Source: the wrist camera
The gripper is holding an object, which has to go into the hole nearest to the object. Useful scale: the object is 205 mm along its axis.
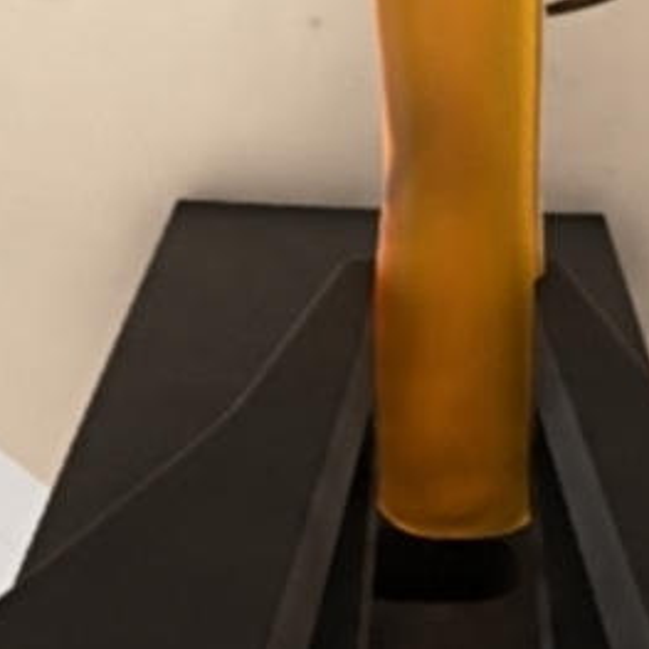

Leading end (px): (459, 521)
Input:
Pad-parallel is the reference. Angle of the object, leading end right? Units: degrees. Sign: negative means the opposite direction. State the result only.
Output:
0
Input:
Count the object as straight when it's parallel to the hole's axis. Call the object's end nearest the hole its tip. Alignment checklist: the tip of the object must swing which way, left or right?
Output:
left
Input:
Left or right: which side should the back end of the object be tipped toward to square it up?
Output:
Right
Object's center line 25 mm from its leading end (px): (458, 326)
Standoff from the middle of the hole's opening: 4.8 mm
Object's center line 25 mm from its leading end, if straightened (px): (472, 326)
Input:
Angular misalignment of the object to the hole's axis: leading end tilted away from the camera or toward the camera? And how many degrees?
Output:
0 deg
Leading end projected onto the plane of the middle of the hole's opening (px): (456, 552)
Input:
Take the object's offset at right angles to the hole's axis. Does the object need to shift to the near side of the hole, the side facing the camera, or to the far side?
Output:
near
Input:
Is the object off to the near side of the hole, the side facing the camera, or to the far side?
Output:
far
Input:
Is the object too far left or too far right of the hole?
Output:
right
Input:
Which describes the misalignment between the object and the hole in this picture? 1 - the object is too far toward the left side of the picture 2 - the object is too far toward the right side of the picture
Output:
2
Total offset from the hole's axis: 3.8 mm
